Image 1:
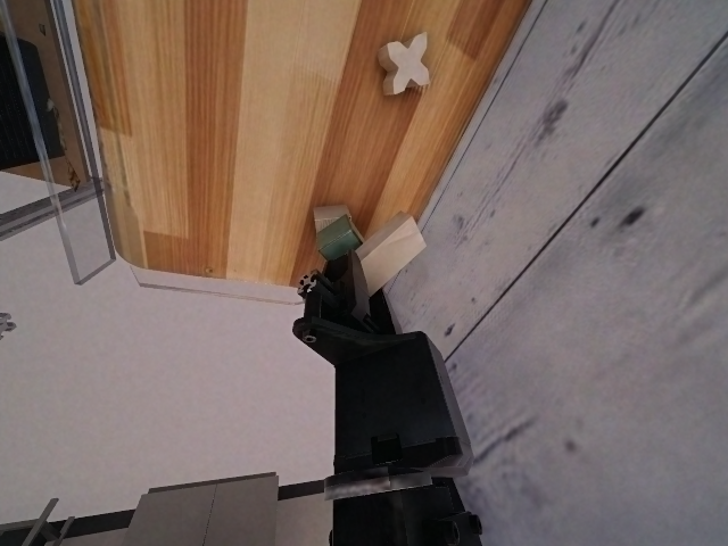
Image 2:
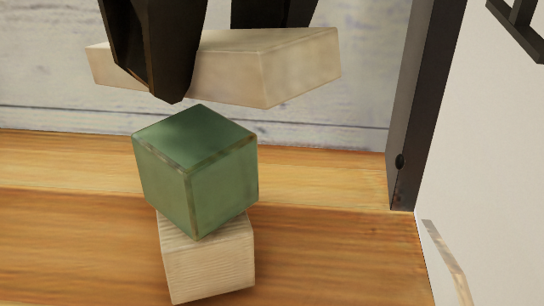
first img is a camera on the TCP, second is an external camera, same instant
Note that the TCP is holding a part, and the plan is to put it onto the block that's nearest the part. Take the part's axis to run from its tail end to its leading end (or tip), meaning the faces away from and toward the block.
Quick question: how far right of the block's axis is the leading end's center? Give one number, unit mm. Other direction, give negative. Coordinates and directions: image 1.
8.5

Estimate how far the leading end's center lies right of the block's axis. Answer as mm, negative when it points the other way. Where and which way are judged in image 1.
8.5

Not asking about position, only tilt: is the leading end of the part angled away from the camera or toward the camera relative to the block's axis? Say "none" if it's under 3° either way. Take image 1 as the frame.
none

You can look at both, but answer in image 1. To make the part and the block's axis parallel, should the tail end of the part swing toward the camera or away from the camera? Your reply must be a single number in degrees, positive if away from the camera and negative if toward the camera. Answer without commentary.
1

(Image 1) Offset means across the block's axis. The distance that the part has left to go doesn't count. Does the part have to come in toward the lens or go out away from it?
in

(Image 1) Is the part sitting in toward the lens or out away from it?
out

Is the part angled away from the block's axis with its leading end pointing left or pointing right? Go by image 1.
left

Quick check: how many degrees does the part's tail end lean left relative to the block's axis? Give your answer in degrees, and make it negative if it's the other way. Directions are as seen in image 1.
-16
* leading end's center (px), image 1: (362, 266)
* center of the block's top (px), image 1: (345, 253)
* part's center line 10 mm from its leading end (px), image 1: (368, 273)
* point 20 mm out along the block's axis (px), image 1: (350, 268)
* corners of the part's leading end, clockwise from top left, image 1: (301, 298), (400, 210), (415, 239), (327, 318)
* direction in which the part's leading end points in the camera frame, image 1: [-0.45, -0.46, 0.76]
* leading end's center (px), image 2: (200, 81)
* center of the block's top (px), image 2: (193, 133)
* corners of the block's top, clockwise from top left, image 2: (127, 133), (200, 100), (260, 133), (185, 174)
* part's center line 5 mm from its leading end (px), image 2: (197, 66)
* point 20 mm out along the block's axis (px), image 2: (186, 75)
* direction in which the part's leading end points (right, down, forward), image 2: [0.14, 0.92, 0.38]
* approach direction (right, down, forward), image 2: [0.00, 0.81, 0.59]
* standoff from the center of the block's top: 12.6 mm
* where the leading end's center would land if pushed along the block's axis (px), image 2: (203, 115)
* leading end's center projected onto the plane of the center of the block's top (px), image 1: (358, 257)
